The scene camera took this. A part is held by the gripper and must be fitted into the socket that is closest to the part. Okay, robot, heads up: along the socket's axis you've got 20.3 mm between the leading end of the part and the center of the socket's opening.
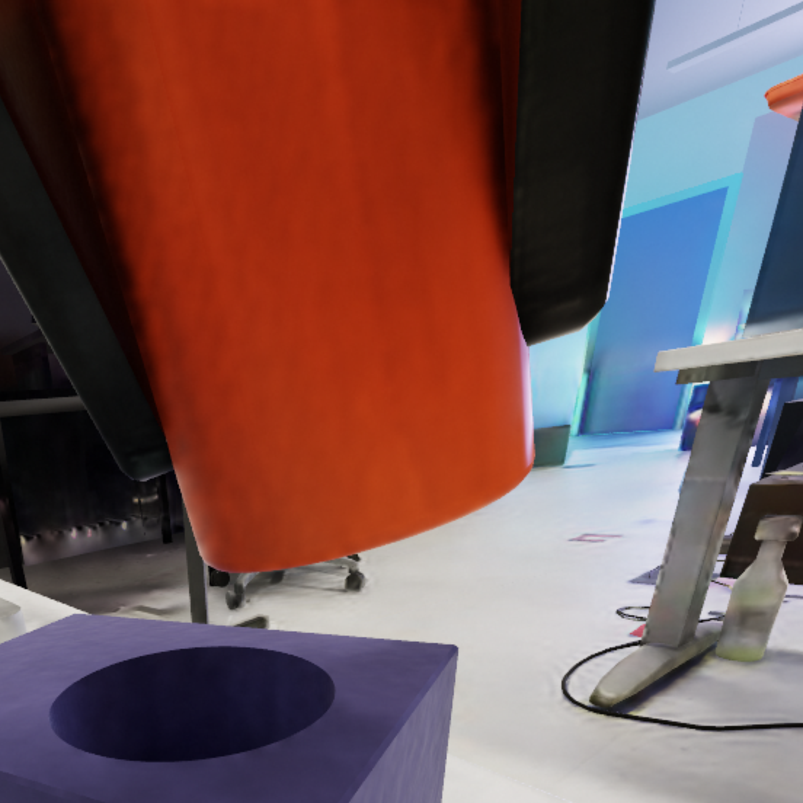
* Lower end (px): (353, 518)
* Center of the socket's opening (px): (189, 692)
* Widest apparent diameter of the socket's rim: 287 px
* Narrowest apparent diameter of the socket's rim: 112 px
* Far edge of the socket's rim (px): (201, 647)
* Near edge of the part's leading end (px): (383, 551)
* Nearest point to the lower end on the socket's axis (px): (173, 533)
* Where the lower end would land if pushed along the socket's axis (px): (349, 688)
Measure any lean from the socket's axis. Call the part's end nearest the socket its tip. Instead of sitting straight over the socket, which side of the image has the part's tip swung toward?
Right
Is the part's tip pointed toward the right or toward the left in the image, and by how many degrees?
Toward the right, 12°
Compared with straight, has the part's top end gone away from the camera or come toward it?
Toward
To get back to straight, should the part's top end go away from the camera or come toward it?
Away
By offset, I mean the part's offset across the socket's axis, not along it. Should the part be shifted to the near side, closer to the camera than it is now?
No
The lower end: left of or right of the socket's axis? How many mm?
Right, 20.5 mm
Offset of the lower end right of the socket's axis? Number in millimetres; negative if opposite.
+20.5
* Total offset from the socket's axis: 20.5 mm
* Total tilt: 12°
